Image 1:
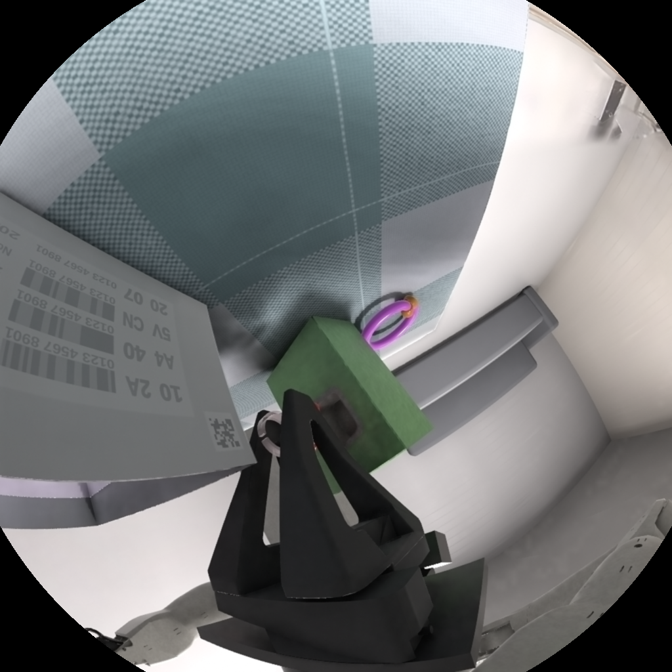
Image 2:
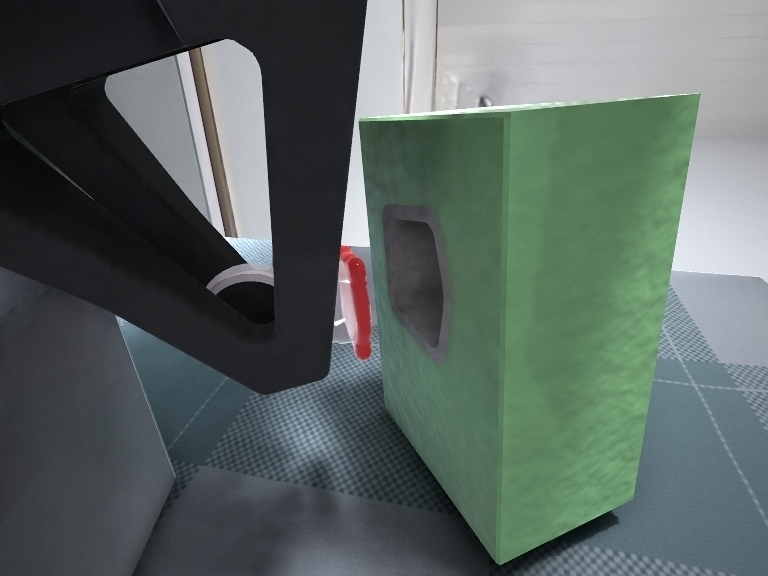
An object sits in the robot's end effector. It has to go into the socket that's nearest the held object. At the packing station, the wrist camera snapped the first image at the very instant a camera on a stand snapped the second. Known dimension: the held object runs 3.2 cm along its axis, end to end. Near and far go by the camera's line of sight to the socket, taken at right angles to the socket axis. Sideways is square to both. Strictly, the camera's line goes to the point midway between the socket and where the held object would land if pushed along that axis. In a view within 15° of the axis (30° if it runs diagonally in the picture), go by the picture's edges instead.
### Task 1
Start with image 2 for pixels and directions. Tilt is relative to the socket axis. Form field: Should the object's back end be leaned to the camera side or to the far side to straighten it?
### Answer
The back end should be leaned 6.6° to the camera side.
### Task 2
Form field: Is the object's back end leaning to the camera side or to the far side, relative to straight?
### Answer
The back end leans 6.6° to the far side.
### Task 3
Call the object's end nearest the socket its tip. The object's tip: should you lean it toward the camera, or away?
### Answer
away
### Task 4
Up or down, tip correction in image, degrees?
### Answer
Up 3.9°
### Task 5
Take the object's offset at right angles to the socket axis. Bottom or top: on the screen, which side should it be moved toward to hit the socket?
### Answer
top
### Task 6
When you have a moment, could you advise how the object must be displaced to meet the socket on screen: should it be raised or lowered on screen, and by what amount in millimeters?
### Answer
Raised, 2 mm
